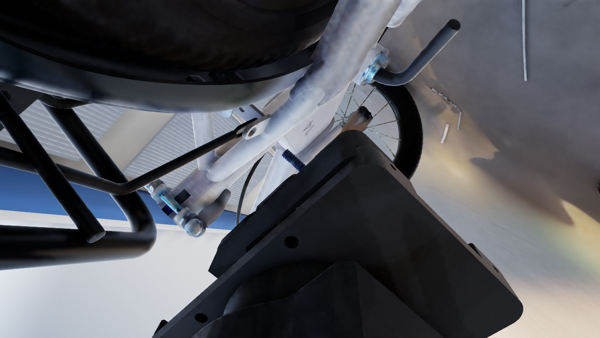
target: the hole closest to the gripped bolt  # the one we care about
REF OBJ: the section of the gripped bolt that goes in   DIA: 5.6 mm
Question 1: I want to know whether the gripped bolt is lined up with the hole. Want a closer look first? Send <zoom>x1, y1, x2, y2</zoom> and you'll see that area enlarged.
<zoom>210, 90, 310, 190</zoom>
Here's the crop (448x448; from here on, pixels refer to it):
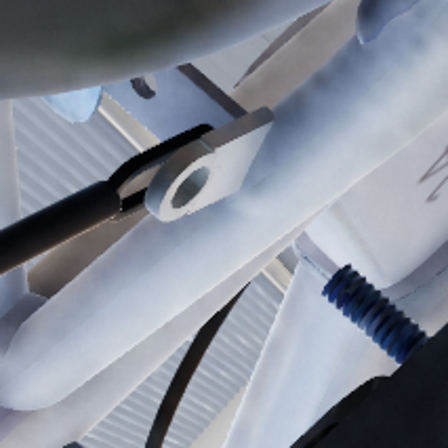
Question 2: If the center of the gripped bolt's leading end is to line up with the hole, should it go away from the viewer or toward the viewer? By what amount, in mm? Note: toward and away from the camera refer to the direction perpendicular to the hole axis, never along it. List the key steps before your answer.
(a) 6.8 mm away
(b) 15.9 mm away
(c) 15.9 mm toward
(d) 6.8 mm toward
Leading end at (336, 280), hole at (190, 187)
Gap along the axis ≈ 25.8 mm
Pushed straight in, it lands at (197, 152)
Its miss has a component of 19.2 px toward the viewer
Scale that way ≈ 2.82 px/mm
Offset = 19.2 / 2.82 = 6.8 mm
=> a
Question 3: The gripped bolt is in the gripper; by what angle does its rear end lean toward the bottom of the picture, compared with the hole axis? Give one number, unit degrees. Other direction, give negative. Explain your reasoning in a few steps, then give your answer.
Leading end at (336, 280)
10 mm back along its center line: (392, 331)
If it were straight, that would be at (392, 331)
The difference has a component of 0.8 px toward the top of the picture
At about 7.86 px/mm, that's 0.8 / 7.86 = 0.1 mm
Its rear end leans asin(0.1 / 10) = 1° that way, so its leading end points toward the bottom of the picture
=> -1
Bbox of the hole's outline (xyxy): [171, 167, 209, 208]
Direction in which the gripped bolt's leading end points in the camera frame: [-0.73, -0.66, 0.18]
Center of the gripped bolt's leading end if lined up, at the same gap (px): (324, 312)
